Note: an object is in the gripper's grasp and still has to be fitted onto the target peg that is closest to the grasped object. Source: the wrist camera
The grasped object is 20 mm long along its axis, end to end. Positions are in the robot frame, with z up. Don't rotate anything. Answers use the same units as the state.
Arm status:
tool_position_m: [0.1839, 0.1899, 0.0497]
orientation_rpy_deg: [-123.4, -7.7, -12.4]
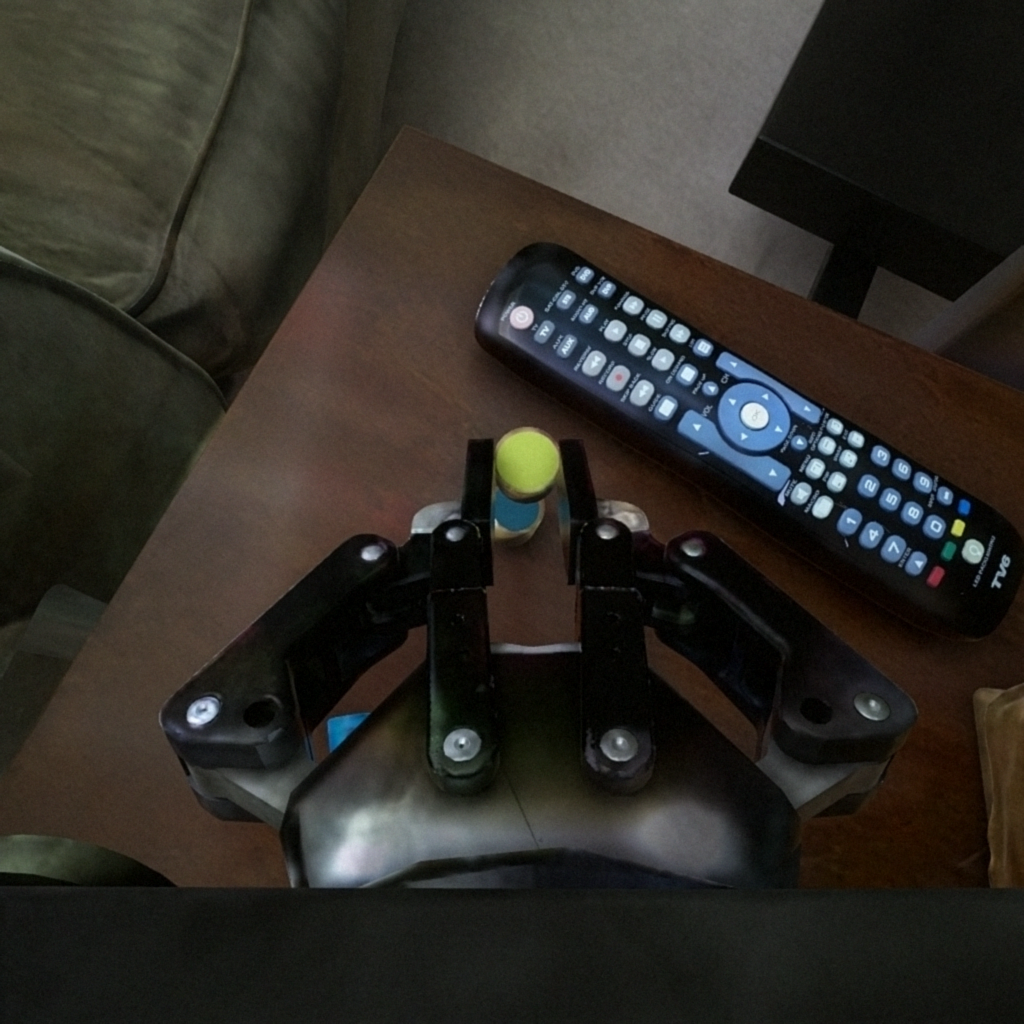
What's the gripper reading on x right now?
0.1839
